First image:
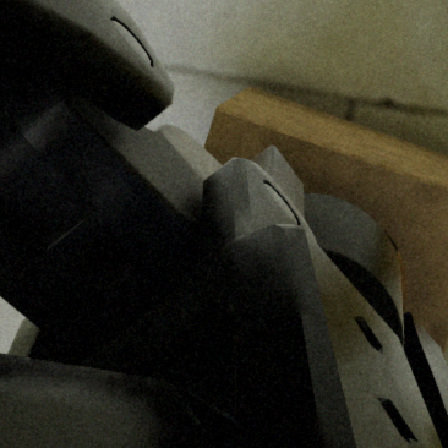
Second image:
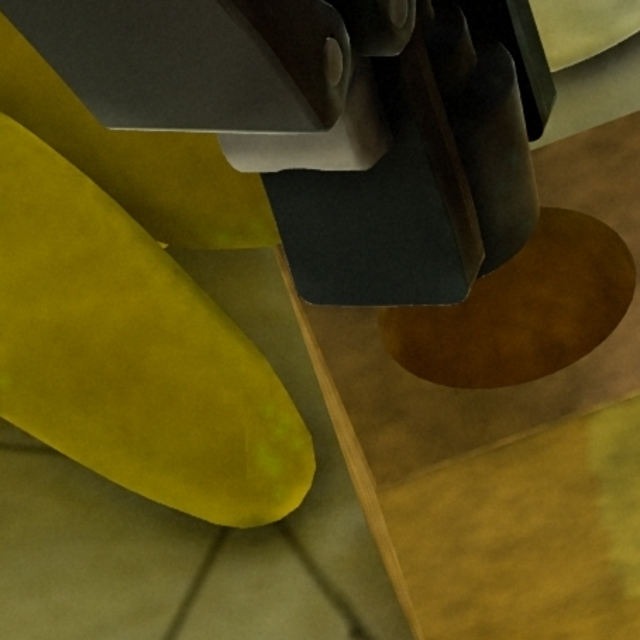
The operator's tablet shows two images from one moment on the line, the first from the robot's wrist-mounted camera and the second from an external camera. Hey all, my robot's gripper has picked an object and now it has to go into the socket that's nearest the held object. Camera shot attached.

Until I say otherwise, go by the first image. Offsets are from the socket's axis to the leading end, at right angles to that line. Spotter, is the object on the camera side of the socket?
Yes

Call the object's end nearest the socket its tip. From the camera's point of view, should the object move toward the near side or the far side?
Toward the far side.

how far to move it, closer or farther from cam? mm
farther, 6.6 mm

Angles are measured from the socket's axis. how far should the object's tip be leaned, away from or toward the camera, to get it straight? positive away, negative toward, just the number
+5.1°
